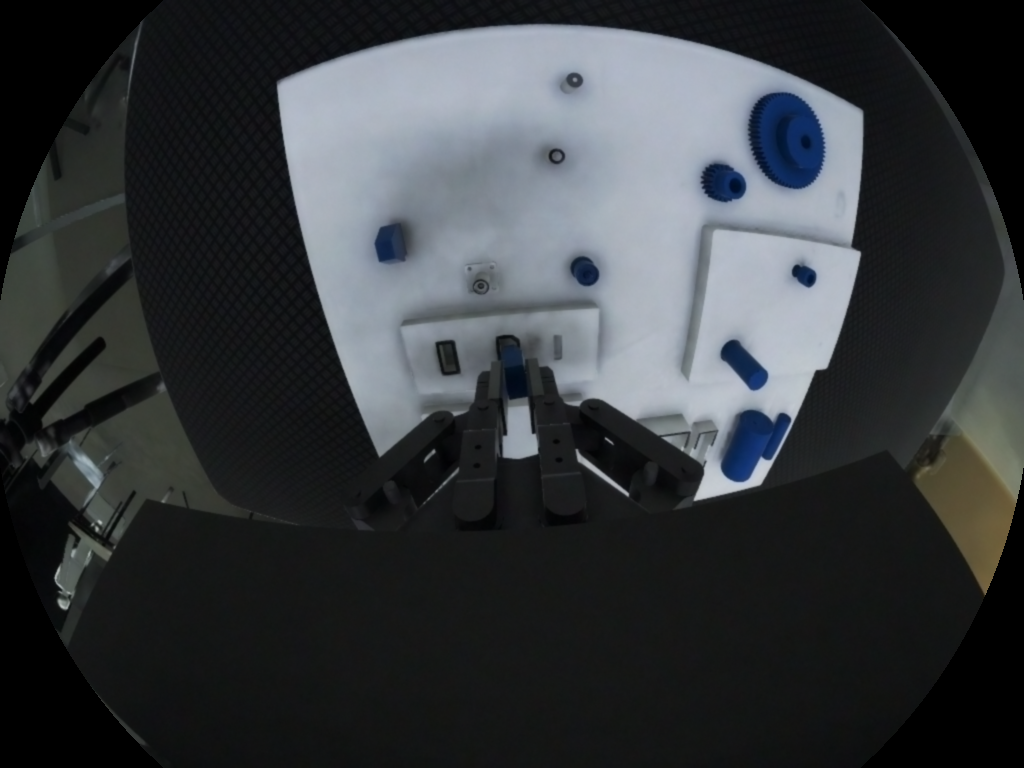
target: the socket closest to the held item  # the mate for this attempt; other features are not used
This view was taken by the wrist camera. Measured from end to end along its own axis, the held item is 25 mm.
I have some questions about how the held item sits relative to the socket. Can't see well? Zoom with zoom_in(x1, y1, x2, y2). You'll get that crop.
zoom_in(470, 310, 570, 410)
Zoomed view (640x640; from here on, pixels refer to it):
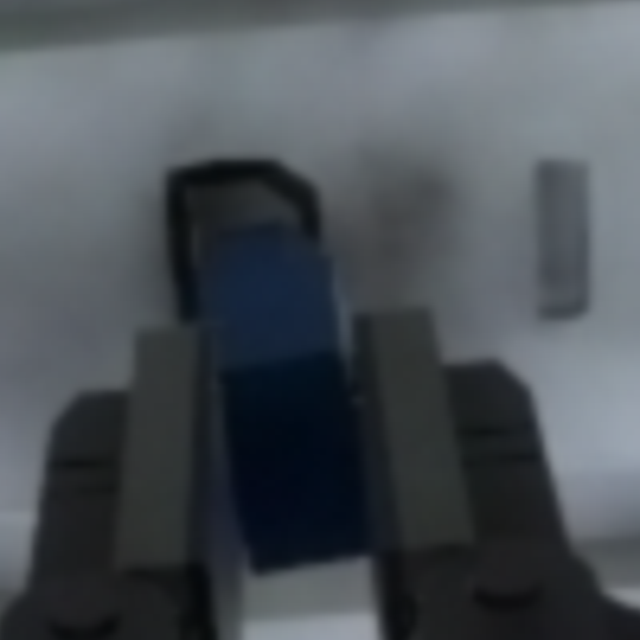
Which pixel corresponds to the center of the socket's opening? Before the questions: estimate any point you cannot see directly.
(249, 271)
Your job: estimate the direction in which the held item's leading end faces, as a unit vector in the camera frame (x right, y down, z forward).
[-0.03, -0.58, 0.81]
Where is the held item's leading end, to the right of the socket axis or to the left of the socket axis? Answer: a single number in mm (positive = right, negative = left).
3
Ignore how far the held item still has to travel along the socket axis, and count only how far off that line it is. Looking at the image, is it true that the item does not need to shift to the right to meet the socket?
Yes
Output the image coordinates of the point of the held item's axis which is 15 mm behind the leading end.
(290, 397)
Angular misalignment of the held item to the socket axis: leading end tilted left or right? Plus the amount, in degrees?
1° right
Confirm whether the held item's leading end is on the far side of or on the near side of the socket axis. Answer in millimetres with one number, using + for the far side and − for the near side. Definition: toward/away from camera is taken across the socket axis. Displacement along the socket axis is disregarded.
0
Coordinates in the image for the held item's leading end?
(284, 305)
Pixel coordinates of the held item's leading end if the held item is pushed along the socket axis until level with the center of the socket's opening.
(281, 272)
